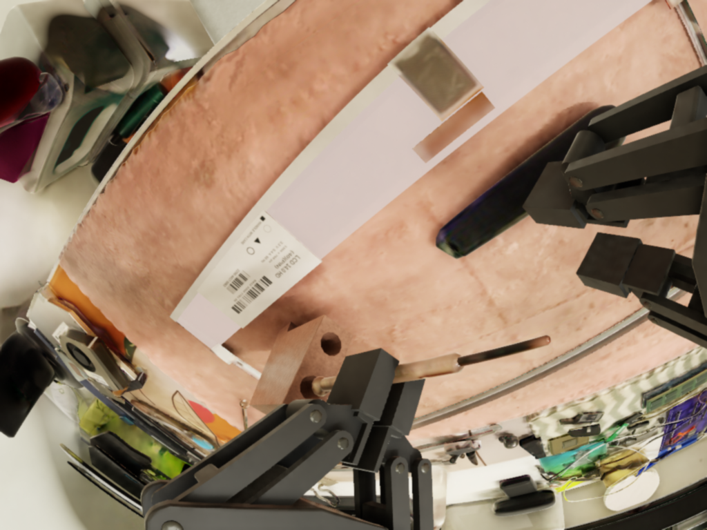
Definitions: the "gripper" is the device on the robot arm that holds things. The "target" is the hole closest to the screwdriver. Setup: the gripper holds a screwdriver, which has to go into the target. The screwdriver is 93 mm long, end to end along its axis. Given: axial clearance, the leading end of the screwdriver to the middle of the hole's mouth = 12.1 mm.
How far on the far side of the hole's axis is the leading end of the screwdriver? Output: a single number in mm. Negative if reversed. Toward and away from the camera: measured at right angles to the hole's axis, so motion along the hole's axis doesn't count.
-3.1

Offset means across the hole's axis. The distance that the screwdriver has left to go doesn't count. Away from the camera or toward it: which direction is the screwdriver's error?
Toward the camera.

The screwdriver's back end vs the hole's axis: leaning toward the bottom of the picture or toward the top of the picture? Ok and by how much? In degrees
1.0 degrees down

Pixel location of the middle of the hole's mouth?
[311, 388]

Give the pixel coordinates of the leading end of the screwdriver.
[319, 386]

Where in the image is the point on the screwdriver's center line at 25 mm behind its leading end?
[356, 381]

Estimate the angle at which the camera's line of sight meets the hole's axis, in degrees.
29.4

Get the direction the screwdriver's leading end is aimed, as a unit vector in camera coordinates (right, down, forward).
[-0.58, 0.35, 0.73]

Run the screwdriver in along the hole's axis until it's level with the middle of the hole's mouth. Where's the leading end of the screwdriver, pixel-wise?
[305, 388]
